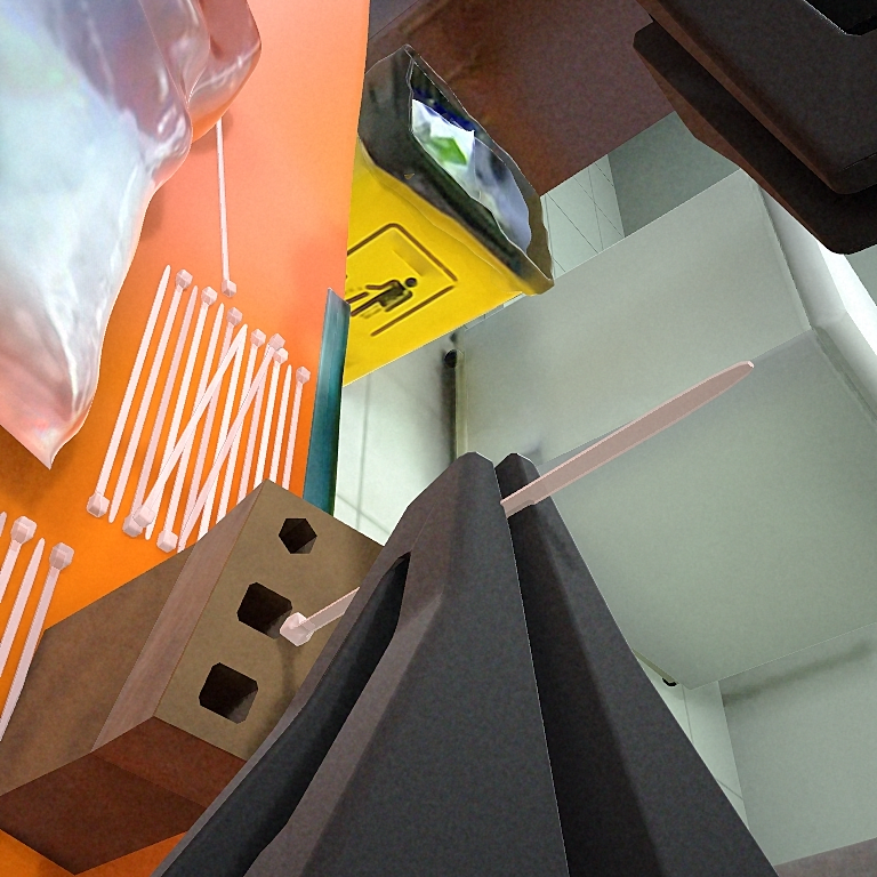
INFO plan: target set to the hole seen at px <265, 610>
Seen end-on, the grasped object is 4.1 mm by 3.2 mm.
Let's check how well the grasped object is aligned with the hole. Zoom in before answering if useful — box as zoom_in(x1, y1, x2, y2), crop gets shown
zoom_in(170, 530, 370, 730)
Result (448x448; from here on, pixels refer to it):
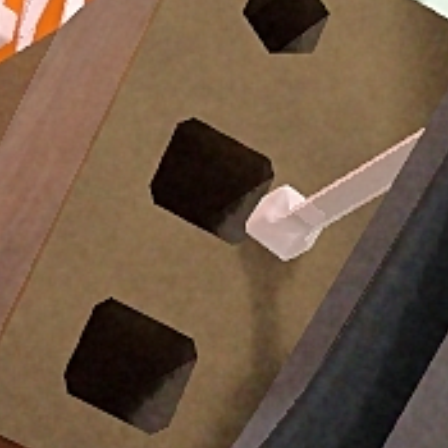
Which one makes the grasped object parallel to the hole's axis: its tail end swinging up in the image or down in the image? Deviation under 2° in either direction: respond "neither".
neither
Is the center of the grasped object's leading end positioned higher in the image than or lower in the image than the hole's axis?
lower
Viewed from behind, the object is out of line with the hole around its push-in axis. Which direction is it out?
Clockwise
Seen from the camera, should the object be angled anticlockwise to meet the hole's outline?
Yes
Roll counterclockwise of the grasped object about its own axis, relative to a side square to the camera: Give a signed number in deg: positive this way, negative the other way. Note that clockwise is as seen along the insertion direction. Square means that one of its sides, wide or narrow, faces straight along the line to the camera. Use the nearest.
24.7
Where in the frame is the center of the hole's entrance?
(213, 180)
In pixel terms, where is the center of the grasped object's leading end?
(273, 230)
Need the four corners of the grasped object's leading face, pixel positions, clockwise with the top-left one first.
(261, 195), (307, 229), (285, 265), (239, 230)
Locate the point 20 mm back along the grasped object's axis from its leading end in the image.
(397, 155)
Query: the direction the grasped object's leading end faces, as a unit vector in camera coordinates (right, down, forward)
[-0.50, 0.38, 0.78]
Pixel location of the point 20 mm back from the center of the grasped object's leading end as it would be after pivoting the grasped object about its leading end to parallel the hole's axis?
(400, 155)
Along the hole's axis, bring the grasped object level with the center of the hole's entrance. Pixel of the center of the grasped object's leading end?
(267, 233)
